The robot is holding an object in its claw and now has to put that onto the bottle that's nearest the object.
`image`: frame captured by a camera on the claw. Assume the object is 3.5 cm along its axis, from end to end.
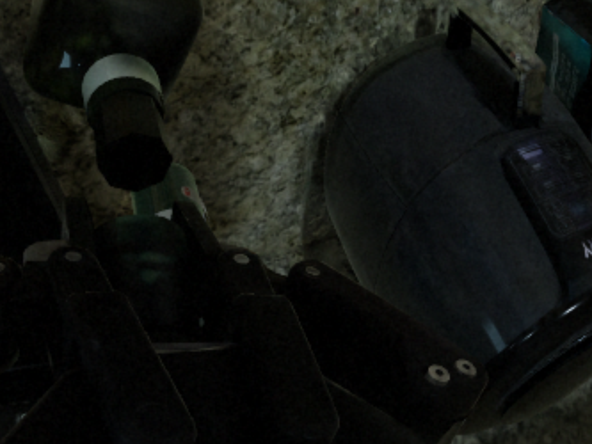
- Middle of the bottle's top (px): (135, 163)
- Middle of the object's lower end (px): (135, 246)
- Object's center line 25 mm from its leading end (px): (143, 320)
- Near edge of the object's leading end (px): (130, 214)
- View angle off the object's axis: 55°
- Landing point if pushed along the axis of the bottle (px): (126, 180)
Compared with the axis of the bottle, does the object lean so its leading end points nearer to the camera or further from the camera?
Nearer
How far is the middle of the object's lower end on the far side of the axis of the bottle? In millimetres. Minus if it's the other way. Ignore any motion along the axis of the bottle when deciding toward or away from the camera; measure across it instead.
6.9
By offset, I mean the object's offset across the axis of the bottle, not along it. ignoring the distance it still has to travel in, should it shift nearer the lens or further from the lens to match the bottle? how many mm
nearer the lens, 6.9 mm
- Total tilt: 7°
